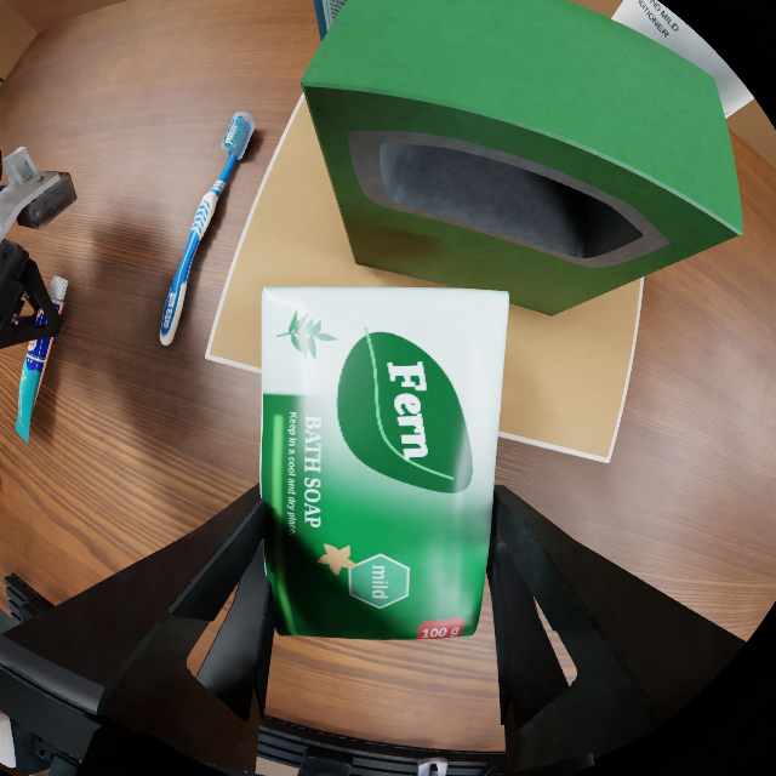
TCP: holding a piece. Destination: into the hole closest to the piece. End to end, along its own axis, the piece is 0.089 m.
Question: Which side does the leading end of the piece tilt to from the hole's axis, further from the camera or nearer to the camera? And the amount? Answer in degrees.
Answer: 2° nearer

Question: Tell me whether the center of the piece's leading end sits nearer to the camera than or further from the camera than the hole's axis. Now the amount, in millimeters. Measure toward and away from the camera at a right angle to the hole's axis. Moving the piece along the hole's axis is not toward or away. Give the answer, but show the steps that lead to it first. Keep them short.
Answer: Leading end at [386, 291], hole at [510, 205]
Gap along the axis ≈ 21.2 mm
Pushed straight in, it lands at [407, 214]
Its miss has a component of 32.8 px further from the camera
Scale that way ≈ 1.93 px/mm
Offset = 32.8 / 1.93 = 17.0 mm
Final answer: 17.0 mm further

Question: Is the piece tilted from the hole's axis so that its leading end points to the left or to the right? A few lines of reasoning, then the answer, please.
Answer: Leading end at [386, 291]
50 mm back along its center line: [383, 495]
If it were straight, that would be at [338, 490]
The difference has a component of 44.6 px to the right
At about 4.06 px/mm, that's 44.6 / 4.06 = 11.0 mm
Its tail end leans asin(11.0 / 50) = 13° that way, so its leading end points to the left
Final answer: left

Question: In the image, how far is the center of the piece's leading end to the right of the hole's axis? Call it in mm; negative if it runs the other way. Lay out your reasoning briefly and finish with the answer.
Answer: Leading end at [386, 291], hole at [510, 205]
Gap along the axis ≈ 21.2 mm
Pushed straight in, it lands at [407, 214]
Its miss has a component of 98.5 px to the left
Scale that way ≈ 4.32 px/mm
Offset = 98.5 / 4.32 = 22.8 mm
Final answer: -22.8

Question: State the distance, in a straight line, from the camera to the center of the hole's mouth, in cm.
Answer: 8.6 cm
